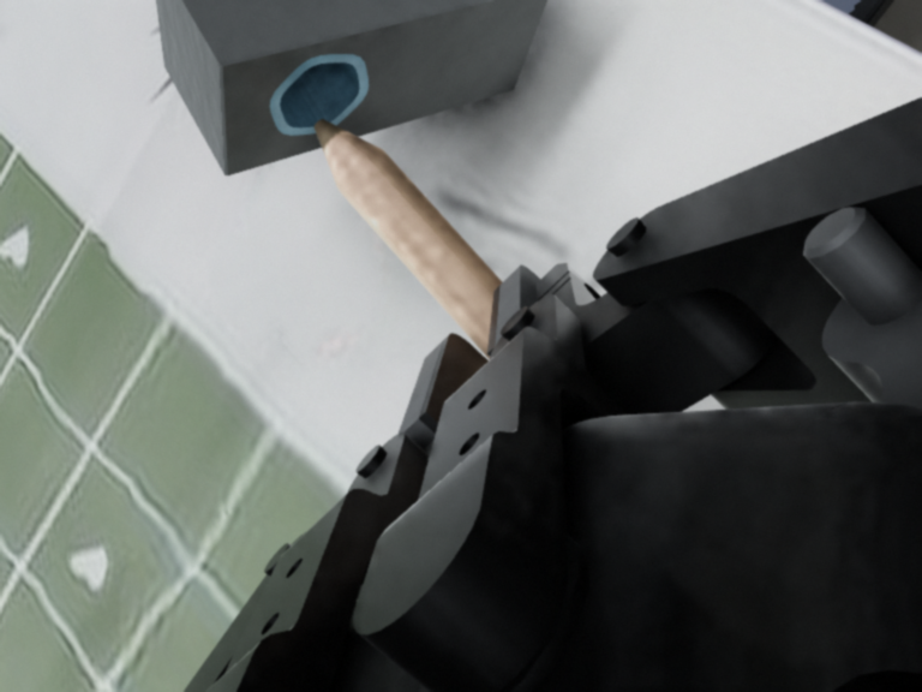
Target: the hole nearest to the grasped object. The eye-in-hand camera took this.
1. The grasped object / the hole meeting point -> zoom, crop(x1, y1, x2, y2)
crop(170, 40, 460, 330)
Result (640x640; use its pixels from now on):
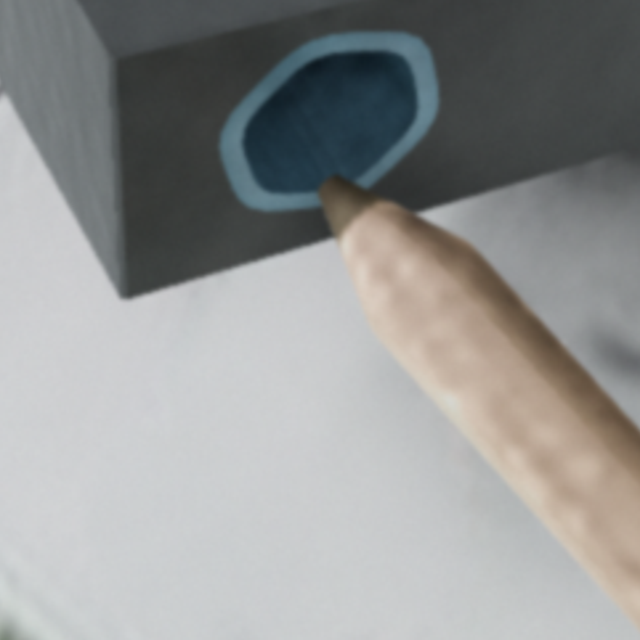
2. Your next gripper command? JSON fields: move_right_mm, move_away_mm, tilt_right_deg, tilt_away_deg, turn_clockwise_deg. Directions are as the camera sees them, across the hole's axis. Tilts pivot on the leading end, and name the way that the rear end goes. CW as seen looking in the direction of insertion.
{"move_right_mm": 3.1, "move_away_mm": -2.7, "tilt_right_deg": -10, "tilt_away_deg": -12, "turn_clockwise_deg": 0}
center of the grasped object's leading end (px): [328, 185]
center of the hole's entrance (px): [332, 124]
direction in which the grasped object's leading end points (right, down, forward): [-0.66, -0.74, 0.09]
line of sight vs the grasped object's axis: 67°
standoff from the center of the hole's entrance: 3.2 mm
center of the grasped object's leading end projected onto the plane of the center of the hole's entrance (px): [312, 159]
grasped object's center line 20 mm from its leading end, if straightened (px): [434, 354]
